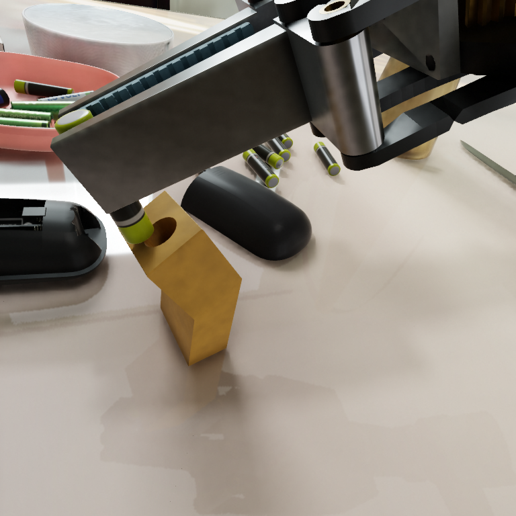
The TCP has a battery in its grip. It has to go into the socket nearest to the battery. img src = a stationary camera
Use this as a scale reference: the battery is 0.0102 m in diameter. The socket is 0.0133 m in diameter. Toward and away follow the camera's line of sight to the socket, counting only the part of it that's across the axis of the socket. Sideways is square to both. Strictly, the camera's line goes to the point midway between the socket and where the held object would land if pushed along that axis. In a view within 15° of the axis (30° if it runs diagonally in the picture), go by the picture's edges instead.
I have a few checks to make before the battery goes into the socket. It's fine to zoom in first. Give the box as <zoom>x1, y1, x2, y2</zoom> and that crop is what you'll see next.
<zoom>90, 180, 190, 280</zoom>
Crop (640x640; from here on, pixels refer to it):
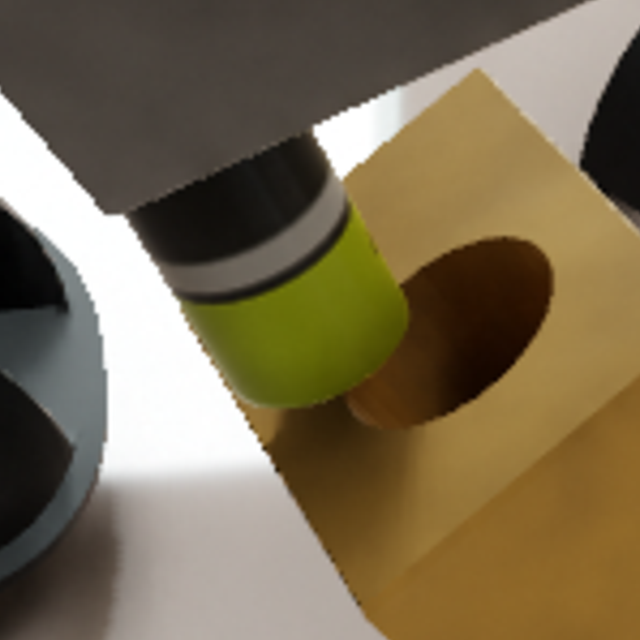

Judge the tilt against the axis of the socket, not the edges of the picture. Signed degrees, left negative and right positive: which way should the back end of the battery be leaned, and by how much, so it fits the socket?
-12°

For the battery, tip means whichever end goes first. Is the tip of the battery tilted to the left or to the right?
The tip is tilted to the left.
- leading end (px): (331, 364)
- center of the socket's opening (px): (447, 330)
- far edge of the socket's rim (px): (400, 283)
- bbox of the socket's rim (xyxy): [344, 237, 553, 428]
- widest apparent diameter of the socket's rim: 250 px
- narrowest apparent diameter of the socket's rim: 136 px
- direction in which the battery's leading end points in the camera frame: [0.23, 0.69, 0.69]
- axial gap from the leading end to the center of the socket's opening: 1.0 mm
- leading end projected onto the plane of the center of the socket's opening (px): (342, 375)
